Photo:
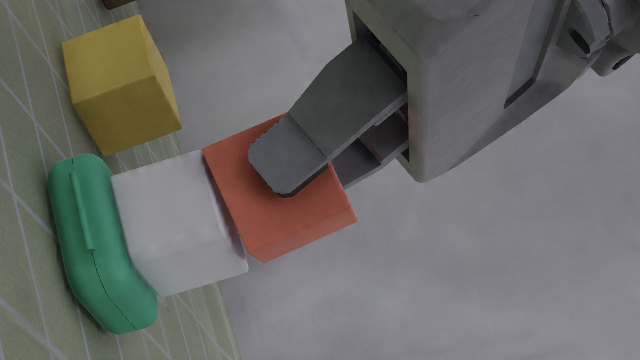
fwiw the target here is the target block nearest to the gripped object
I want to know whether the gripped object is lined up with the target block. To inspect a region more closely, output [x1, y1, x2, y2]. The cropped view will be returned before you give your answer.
[130, 100, 370, 340]
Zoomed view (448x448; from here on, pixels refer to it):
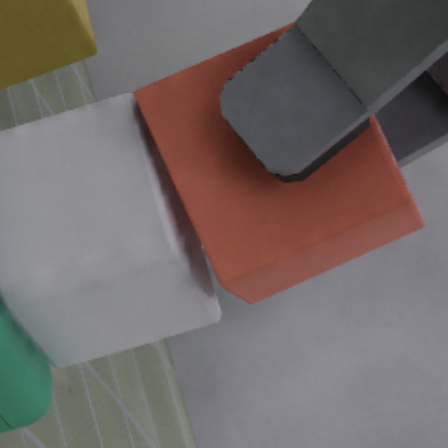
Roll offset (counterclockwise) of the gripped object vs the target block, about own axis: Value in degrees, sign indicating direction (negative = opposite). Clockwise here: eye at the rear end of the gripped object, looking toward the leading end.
18
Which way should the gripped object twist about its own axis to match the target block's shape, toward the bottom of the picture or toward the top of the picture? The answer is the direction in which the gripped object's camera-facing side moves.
up
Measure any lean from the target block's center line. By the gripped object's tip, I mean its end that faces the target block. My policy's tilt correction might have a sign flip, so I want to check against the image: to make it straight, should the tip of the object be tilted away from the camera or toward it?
The tip should be tilted away from the camera.
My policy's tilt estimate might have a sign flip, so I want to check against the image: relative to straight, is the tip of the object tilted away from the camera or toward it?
The tip is tilted toward the camera.
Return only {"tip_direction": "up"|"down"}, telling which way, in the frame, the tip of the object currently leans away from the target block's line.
{"tip_direction": "down"}
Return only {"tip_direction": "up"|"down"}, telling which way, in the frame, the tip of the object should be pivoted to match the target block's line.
{"tip_direction": "up"}
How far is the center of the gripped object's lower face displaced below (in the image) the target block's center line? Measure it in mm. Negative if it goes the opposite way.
0
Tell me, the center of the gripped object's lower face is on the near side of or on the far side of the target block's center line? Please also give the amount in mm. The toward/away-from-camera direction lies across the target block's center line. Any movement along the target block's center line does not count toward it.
Unclear from this view: somewhere between 4 mm to the near side and 9 mm to the far side. A closer look or another angle would help.
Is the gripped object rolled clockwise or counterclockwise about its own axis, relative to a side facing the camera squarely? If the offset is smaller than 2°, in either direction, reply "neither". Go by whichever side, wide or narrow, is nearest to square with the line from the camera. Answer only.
clockwise
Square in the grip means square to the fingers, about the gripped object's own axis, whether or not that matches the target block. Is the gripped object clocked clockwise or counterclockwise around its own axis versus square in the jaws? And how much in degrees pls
0°
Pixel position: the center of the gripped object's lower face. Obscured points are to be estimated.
(191, 202)
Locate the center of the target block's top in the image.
(178, 205)
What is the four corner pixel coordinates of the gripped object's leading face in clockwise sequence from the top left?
(131, 90), (164, 126), (247, 308), (220, 286)
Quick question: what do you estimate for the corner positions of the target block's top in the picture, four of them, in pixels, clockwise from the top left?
(128, 79), (179, 167), (227, 327), (177, 247)
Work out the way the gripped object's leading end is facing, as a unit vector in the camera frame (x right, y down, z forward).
[-0.90, 0.43, 0.00]
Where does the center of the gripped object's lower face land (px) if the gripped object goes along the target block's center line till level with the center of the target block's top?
(180, 206)
